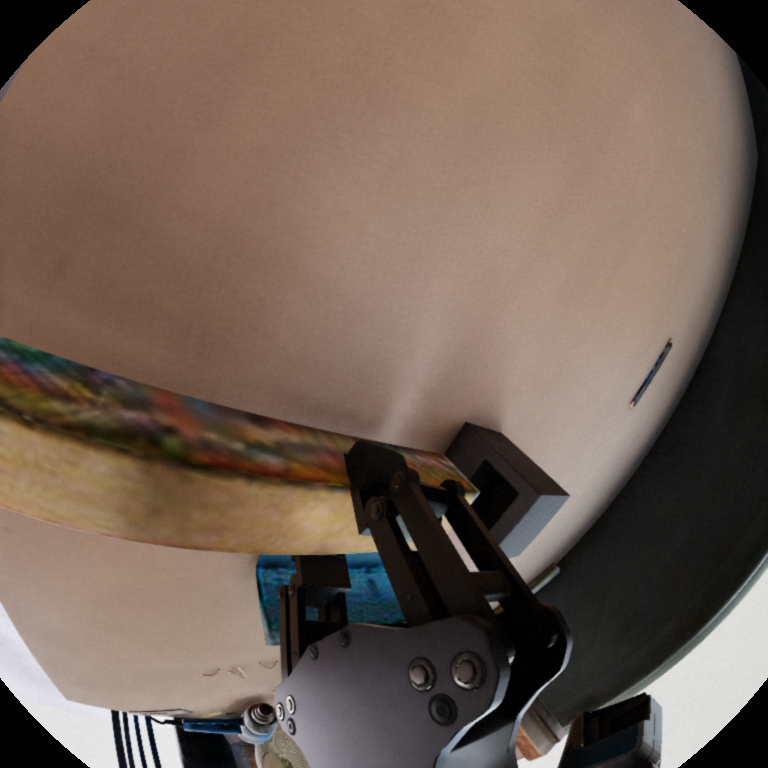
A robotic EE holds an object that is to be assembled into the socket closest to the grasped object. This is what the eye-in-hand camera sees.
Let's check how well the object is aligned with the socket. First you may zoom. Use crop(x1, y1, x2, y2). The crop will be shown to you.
crop(180, 210, 630, 660)
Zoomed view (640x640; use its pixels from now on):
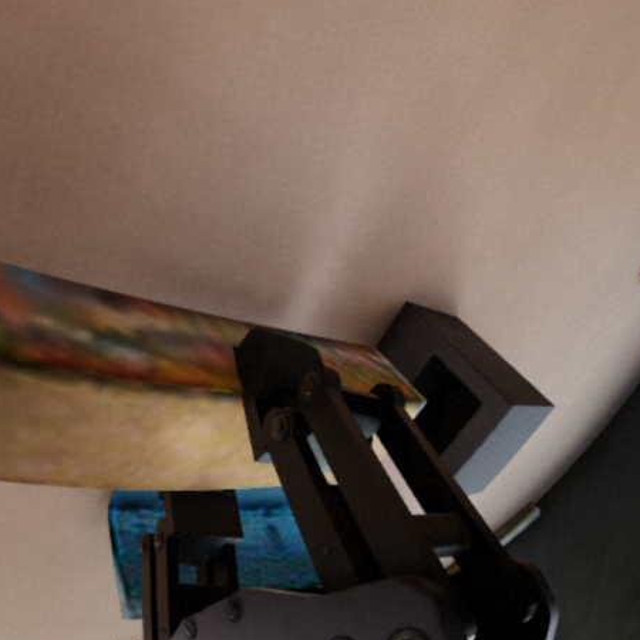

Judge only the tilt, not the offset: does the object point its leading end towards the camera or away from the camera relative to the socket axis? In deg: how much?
away, 4.7°

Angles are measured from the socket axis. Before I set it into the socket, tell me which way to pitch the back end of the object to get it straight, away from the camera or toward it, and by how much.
Away from the camera by 4.7°

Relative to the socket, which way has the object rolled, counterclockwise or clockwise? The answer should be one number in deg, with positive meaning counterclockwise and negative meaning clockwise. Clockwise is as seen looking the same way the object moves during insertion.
1.2

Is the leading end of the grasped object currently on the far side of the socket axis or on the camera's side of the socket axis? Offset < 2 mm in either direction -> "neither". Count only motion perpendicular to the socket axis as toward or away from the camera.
neither

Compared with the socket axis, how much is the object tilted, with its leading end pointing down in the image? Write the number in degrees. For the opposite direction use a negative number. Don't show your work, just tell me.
-1.4
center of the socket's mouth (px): (431, 412)
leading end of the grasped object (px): (370, 411)
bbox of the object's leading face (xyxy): [322, 345, 427, 477]
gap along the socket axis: 32 mm
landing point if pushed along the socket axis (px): (429, 414)
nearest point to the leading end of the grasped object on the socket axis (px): (372, 409)
